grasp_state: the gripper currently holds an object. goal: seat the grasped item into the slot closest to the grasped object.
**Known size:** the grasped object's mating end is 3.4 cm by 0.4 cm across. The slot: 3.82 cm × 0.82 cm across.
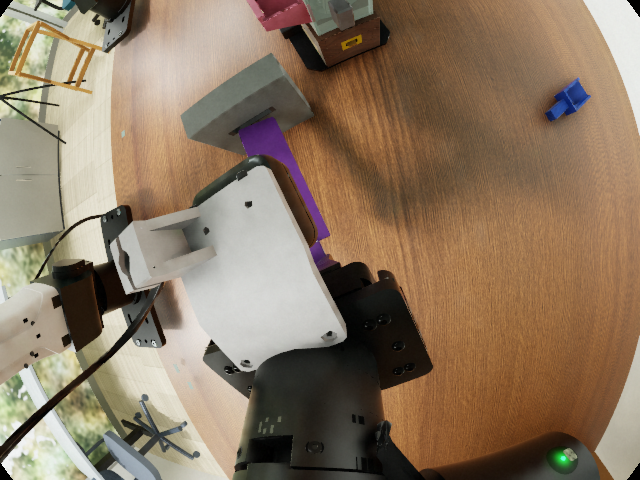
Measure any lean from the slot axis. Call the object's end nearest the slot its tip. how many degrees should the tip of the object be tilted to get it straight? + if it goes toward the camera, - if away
+6.7°

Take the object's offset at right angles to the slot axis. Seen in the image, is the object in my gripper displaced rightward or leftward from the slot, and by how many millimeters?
Rightward, 2.4 mm

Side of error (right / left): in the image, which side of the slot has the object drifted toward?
Right

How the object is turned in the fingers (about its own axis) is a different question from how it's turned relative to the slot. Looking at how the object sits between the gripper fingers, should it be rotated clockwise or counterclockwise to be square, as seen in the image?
Counterclockwise

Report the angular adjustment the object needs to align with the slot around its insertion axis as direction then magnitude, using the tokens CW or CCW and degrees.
CCW 20.2

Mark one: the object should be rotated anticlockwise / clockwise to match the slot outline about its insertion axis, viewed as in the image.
anticlockwise
